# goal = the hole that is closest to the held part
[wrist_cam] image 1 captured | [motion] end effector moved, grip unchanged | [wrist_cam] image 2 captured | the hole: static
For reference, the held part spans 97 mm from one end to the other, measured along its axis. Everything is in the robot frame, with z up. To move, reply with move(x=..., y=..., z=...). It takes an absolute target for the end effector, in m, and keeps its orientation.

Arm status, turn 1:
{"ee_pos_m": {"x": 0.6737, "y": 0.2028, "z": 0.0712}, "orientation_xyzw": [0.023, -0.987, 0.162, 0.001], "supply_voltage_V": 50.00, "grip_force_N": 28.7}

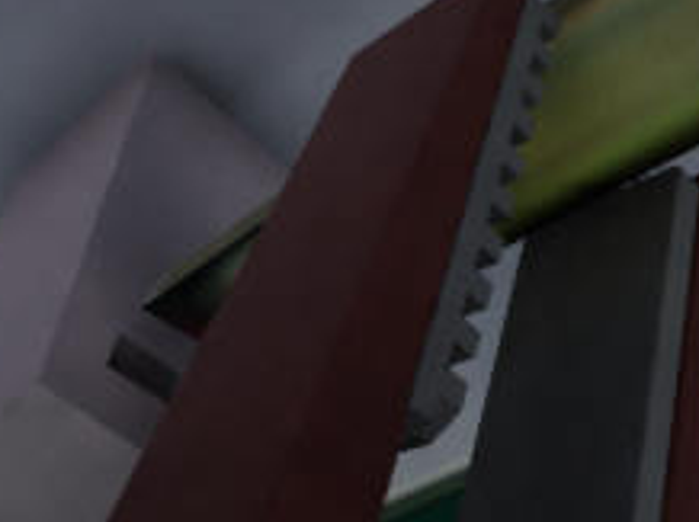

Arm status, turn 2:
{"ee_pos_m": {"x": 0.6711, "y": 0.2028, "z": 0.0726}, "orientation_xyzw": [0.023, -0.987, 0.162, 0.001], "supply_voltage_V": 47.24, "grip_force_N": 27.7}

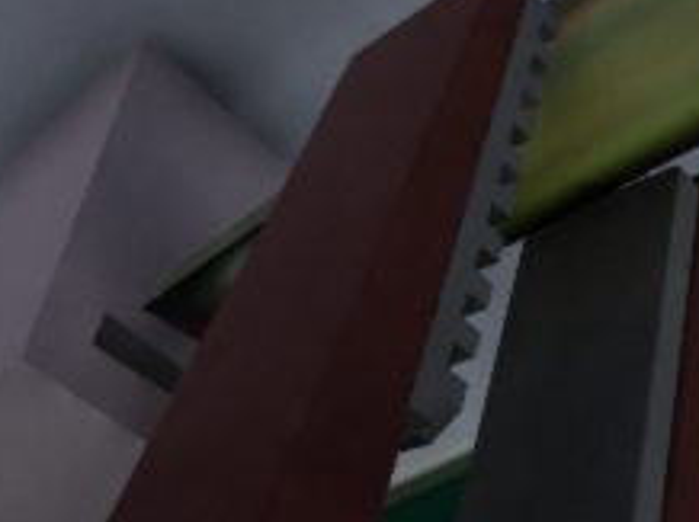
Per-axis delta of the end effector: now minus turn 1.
{"x": -0.0026, "y": 0.0000, "z": 0.0014}
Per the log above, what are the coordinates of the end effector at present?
{"x": 0.6711, "y": 0.2028, "z": 0.0726}
